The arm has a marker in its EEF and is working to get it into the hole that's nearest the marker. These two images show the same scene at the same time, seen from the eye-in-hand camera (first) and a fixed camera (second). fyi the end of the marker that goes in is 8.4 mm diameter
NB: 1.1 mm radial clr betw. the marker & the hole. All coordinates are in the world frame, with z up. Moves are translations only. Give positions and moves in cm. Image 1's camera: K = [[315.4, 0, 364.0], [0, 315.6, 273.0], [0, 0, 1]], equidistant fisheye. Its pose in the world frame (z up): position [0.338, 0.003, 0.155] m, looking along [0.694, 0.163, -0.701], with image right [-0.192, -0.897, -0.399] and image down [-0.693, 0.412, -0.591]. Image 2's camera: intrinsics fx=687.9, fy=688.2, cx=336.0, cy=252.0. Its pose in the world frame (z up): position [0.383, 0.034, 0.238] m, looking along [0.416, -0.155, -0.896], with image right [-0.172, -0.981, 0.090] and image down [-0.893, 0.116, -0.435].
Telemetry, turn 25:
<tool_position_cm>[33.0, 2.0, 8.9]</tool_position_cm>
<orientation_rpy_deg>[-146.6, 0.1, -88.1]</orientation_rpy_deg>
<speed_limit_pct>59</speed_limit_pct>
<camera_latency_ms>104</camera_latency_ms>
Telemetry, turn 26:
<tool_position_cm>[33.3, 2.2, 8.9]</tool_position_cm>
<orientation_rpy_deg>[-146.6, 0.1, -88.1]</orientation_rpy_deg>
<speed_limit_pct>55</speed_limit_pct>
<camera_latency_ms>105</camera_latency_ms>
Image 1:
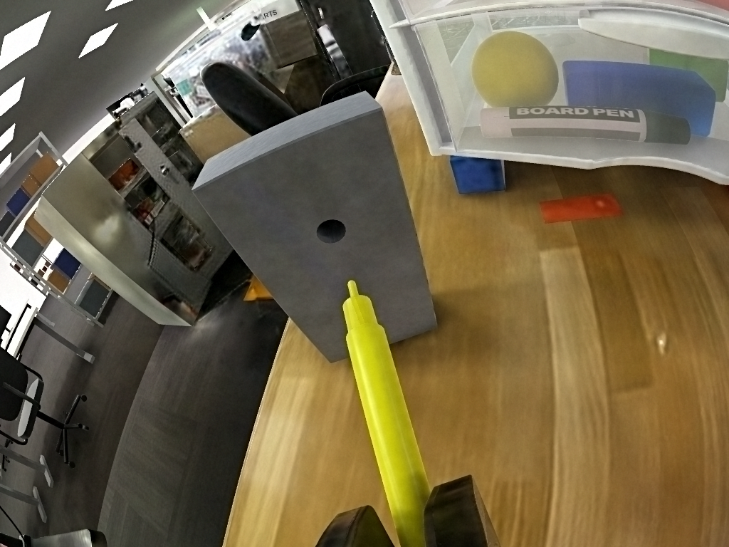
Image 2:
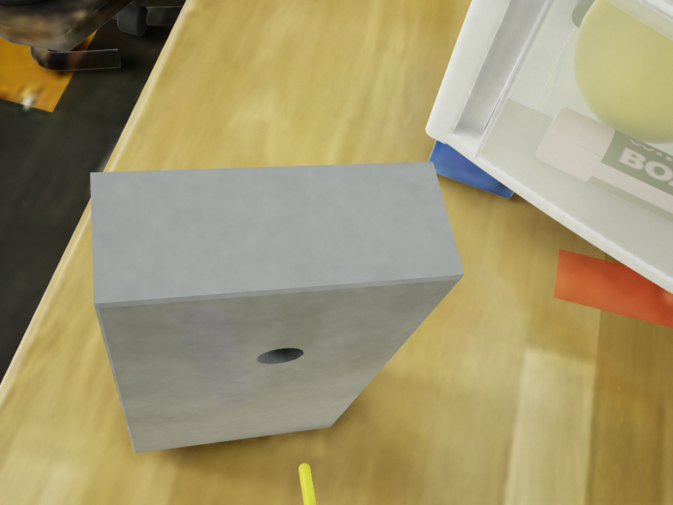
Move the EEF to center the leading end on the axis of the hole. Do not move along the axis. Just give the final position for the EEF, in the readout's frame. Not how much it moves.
[33.3, 2.4, 9.3]

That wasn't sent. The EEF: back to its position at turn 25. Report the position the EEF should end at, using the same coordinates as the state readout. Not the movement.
[33.0, 2.0, 8.9]
